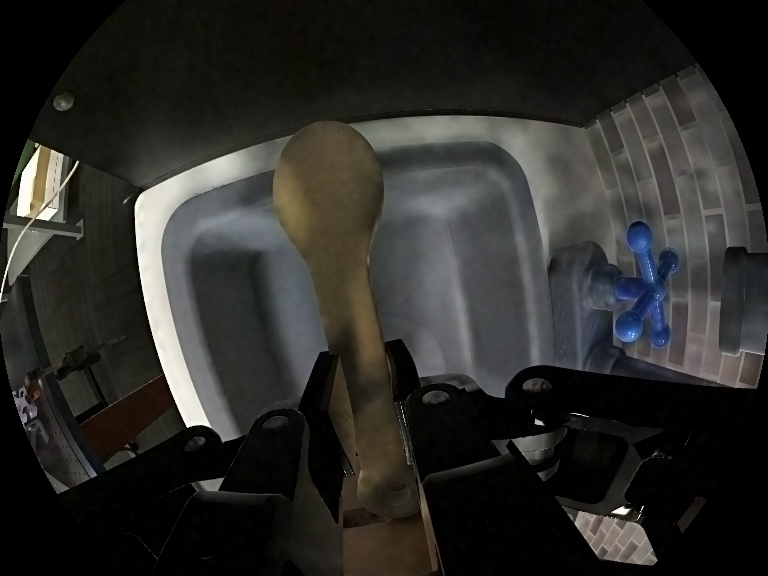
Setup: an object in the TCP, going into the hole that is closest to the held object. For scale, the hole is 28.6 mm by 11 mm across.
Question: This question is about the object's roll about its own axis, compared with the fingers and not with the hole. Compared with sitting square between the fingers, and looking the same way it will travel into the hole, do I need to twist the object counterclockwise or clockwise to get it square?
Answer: counterclockwise
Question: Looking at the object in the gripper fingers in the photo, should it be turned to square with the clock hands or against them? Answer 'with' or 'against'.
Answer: against
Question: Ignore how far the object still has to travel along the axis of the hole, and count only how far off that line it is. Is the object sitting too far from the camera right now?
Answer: No
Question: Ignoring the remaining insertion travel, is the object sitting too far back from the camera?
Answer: No.
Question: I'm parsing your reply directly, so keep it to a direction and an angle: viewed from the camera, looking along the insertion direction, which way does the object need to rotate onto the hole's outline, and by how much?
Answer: counterclockwise 6.4°
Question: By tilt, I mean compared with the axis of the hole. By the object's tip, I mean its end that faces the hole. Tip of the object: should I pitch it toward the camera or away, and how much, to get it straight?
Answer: Away, 7.9°
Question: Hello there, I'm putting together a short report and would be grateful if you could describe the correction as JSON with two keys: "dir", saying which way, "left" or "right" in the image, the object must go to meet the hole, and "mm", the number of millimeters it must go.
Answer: {"dir": "left", "mm": 14.2}
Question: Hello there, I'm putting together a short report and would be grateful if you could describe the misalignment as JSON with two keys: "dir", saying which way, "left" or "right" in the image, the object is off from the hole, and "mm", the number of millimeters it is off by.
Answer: {"dir": "right", "mm": 14.2}
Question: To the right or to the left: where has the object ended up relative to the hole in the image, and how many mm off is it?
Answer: To the right, 14.2 mm
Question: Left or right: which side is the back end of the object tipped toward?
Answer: Right
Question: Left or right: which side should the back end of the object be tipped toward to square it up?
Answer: Left
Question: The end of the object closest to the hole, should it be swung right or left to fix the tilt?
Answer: It should be swung right.
